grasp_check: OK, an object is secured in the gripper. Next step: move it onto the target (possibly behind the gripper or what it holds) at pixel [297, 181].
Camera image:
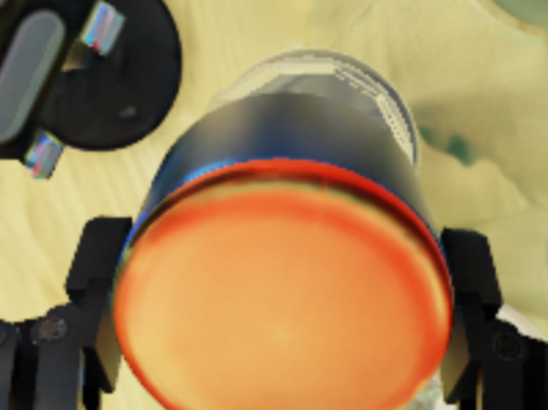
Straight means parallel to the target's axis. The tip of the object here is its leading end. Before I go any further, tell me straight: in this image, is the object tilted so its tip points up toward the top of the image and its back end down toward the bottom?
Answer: Yes

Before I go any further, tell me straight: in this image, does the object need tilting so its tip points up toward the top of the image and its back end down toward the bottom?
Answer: No

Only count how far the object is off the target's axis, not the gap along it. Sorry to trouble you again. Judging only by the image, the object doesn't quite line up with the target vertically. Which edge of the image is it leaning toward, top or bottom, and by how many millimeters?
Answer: Bottom, 9.1 mm

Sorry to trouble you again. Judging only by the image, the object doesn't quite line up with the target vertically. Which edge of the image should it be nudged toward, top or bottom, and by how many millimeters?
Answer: Top, 9.1 mm

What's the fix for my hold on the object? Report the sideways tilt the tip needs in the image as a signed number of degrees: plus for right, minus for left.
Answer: 5°

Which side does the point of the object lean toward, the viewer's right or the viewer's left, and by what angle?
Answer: The viewer's left, 5°

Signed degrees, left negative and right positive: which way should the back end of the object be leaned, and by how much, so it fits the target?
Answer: -5°

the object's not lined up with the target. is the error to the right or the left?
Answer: to the left
